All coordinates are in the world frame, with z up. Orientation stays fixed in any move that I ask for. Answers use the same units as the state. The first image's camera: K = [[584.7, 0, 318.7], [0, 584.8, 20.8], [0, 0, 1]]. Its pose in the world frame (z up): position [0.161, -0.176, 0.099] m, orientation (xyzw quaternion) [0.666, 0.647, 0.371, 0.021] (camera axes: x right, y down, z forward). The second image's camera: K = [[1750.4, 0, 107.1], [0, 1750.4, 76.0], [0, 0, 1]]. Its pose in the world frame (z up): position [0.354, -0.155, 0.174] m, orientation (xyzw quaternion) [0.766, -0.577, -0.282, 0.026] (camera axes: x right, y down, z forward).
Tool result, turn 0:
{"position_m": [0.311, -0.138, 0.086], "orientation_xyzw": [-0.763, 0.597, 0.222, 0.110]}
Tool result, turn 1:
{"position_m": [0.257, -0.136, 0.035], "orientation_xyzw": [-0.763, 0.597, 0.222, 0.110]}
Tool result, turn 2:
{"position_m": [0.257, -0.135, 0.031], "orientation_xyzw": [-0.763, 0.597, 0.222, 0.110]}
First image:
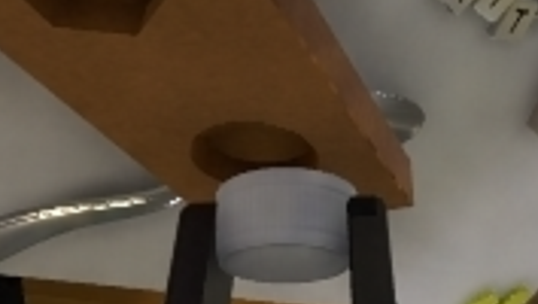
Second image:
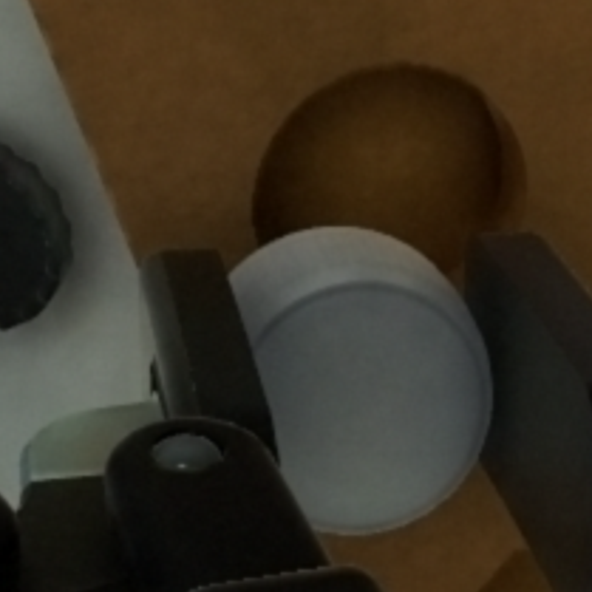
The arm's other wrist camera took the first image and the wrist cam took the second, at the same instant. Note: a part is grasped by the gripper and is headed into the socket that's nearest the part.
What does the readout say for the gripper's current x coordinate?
0.257 m
